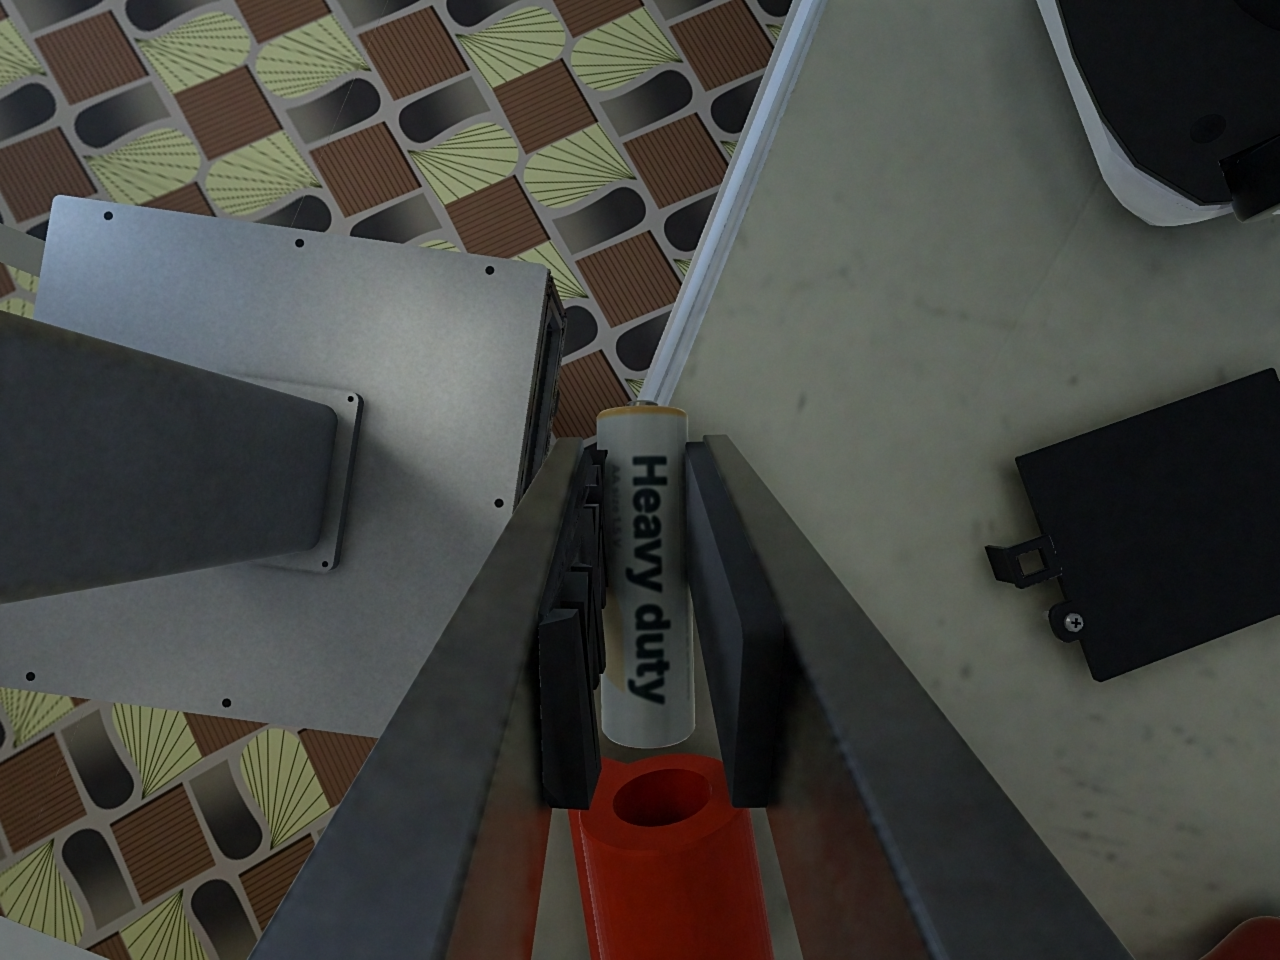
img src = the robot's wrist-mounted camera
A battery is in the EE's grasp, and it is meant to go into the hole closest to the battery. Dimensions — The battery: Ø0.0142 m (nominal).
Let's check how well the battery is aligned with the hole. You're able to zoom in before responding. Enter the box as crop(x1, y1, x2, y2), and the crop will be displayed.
crop(400, 330, 940, 870)
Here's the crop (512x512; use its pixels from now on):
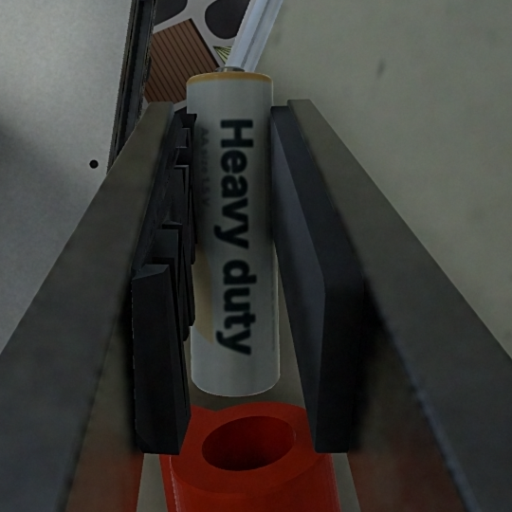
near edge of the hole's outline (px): [253, 469]
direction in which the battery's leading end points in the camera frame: [0.02, 1.00, -0.05]
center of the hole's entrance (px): [248, 441]
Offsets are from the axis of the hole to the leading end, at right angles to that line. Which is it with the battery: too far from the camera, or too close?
Too close to the camera, 3 mm.
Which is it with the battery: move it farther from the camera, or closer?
Move it farther from the camera, 3 mm.
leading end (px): [235, 380]
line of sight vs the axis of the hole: 62°
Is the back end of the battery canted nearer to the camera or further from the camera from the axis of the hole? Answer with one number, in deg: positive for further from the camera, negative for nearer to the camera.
1
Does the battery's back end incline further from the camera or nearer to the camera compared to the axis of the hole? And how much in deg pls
1° further
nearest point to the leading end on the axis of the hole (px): [237, 373]
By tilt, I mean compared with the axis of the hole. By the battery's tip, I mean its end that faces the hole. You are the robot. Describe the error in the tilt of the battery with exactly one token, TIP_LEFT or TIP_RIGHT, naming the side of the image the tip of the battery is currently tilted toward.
TIP_LEFT
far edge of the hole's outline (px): [244, 417]
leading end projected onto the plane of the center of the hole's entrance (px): [246, 450]
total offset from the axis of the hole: 3 mm
